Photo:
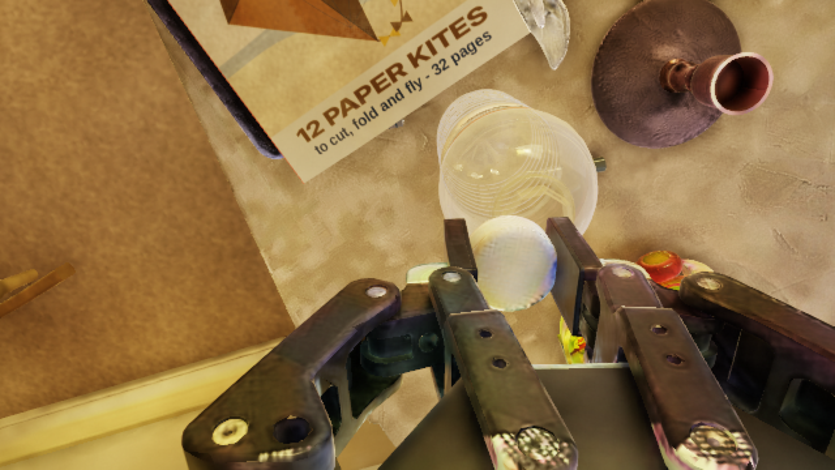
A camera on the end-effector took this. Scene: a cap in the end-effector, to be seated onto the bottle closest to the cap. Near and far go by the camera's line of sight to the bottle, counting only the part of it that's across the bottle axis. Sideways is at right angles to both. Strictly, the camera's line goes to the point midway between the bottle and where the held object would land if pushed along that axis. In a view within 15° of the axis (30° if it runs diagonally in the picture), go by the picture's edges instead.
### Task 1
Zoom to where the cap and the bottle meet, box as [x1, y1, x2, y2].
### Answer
[390, 130, 600, 340]
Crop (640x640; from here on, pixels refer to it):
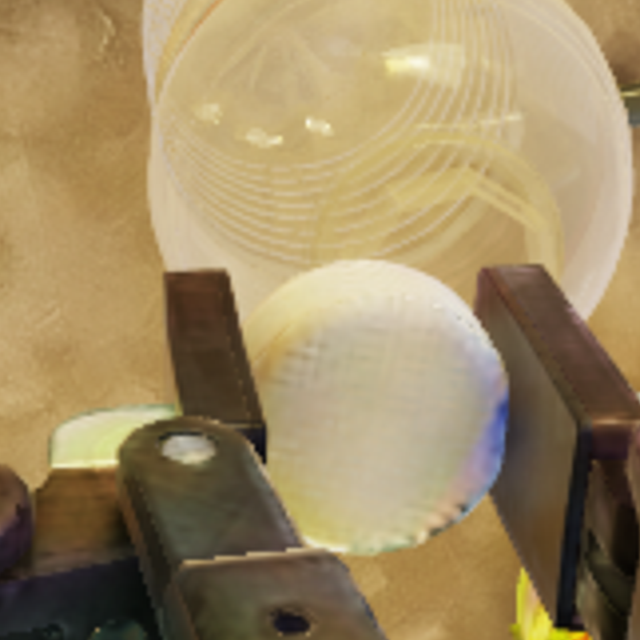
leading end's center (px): (355,390)
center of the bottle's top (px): (454,286)
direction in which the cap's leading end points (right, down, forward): [-0.02, -0.34, 0.94]
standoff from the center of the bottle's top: 10.9 mm
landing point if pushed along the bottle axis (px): (341,354)
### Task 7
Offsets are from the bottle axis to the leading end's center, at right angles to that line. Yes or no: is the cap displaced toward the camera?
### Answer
No
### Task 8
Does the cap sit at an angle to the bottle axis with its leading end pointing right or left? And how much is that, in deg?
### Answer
1.3 degrees left
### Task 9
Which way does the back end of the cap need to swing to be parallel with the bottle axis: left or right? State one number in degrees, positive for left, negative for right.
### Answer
+1.3
